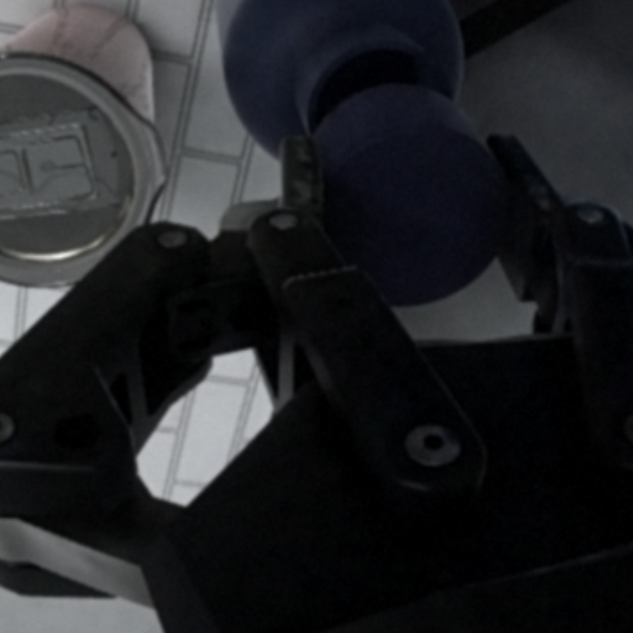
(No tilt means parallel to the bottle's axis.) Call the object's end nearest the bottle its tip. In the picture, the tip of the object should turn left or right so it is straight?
left
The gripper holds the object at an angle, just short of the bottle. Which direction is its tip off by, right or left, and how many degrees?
Right, 5 degrees
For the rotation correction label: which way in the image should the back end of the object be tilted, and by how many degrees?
Right, 5°
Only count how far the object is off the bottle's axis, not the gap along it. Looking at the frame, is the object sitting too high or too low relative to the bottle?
Too low
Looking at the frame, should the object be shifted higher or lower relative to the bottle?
Higher
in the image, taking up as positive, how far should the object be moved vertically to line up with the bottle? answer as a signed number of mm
+10.2 mm
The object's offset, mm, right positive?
1.3 mm
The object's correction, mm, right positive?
-1.3 mm
